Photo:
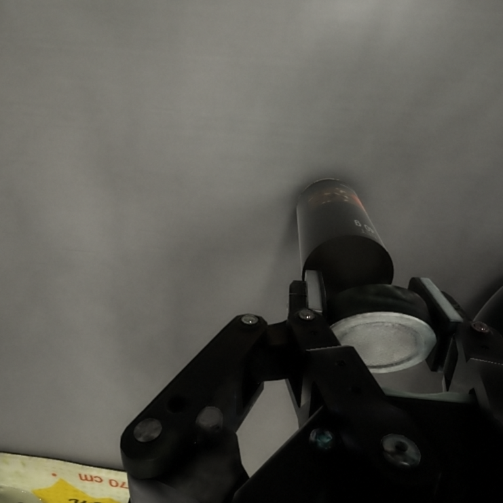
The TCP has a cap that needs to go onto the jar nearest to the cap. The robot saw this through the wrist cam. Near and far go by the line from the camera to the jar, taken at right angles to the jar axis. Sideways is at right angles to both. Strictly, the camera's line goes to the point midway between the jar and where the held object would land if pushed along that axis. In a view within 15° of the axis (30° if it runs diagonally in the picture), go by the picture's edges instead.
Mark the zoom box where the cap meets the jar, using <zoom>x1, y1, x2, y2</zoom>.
<zoom>260, 210, 470, 420</zoom>
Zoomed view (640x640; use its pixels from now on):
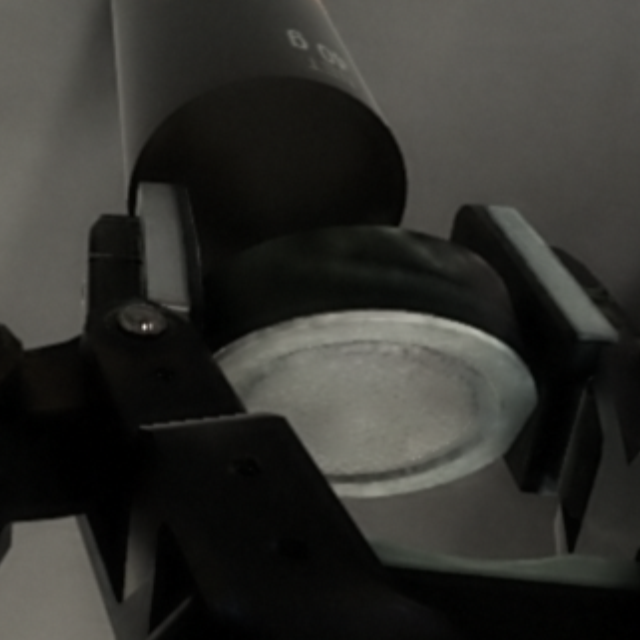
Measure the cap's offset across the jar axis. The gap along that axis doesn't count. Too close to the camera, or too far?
Too far.
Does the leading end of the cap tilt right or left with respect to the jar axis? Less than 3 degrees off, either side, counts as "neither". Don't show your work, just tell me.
right
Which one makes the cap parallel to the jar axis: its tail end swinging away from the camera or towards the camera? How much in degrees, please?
towards, 17 degrees
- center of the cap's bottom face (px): (339, 327)
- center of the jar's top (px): (265, 201)
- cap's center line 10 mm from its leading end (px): (350, 397)
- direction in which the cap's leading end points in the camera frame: [0.08, -0.71, 0.70]
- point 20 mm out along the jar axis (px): (287, 278)
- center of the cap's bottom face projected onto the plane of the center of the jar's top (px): (303, 221)
